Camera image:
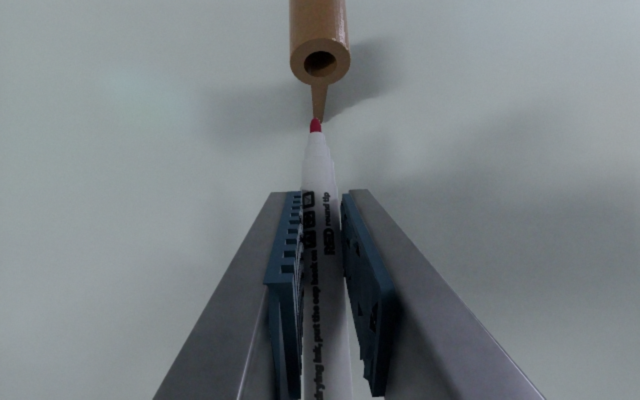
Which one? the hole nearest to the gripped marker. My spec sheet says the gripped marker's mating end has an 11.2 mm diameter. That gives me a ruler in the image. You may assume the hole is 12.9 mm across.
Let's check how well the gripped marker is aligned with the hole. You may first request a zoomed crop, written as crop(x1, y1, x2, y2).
crop(160, 0, 440, 280)
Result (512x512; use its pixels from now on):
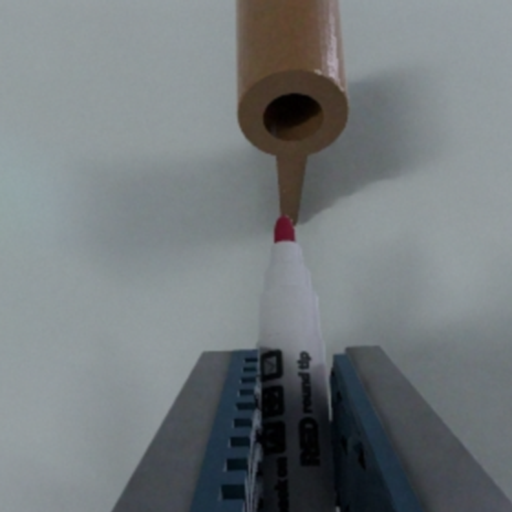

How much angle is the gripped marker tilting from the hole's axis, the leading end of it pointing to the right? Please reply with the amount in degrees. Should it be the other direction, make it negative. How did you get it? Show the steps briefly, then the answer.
Leading end at (283, 216)
50 mm back along its center line: (296, 478)
If it were straight, that would be at (295, 479)
The difference has a component of 1.3 px to the right
At about 6.06 px/mm, that's 1.3 / 6.06 = 0.2 mm
Its rear end leans asin(0.2 / 50) = 0° that way
Answer: 0

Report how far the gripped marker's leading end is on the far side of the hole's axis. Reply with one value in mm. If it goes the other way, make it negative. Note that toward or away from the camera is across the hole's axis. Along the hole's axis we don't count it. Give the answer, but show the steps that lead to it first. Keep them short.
Leading end at (283, 216), hole at (293, 118)
Gap along the axis ≈ 24.4 mm
Pushed straight in, it lands at (279, 113)
Its miss has a component of 5.7 px nearer to the camera
Scale that way ≈ 3.75 px/mm
Offset = 5.7 / 3.75 = 1.5 mm
Answer: -1.5

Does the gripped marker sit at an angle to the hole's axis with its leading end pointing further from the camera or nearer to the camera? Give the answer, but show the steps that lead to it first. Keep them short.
If it were straight, the gripped marker would be seen about 57° from end-on
It's seen about 54° from end-on
Its rear end leans 57 - 54 = 3° nearer to the camera, so its leading end points further from the camera
Answer: further

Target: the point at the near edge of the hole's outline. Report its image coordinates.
(292, 93)

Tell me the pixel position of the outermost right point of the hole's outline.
(323, 117)

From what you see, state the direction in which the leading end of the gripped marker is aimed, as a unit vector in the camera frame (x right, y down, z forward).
[-0.05, -0.95, 0.30]

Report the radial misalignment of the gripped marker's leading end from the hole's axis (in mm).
3.3 mm
